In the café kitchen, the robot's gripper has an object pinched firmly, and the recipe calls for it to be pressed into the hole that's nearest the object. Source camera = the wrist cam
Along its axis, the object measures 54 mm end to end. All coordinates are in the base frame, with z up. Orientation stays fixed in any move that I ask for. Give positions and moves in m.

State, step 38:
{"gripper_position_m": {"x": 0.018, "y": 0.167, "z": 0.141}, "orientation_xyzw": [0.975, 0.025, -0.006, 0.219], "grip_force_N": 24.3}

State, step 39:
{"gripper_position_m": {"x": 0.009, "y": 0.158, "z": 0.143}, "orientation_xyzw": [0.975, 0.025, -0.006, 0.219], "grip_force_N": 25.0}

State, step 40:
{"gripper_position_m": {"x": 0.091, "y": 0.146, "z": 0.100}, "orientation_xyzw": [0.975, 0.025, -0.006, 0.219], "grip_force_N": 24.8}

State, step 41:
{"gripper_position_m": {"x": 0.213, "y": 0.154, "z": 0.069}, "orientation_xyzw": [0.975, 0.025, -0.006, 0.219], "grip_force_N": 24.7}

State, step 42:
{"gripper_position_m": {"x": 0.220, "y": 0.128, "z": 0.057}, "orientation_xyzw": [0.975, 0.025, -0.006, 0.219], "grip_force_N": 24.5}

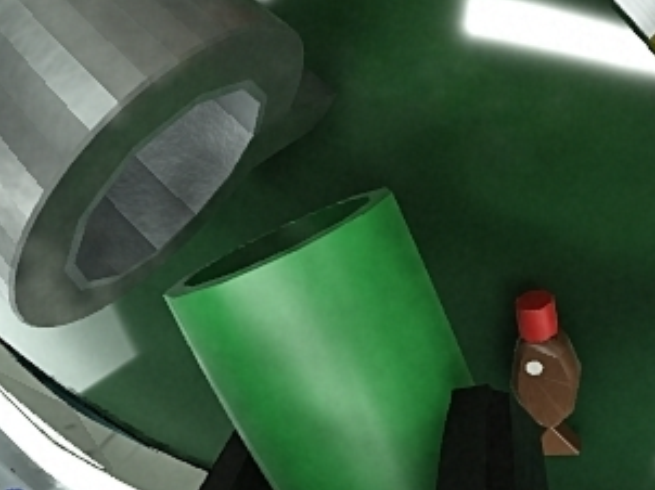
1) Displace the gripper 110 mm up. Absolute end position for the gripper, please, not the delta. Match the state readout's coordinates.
{"x": 0.220, "y": 0.128, "z": 0.167}

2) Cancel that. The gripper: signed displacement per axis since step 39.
{"x": 0.211, "y": -0.030, "z": -0.086}

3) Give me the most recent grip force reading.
24.5 N
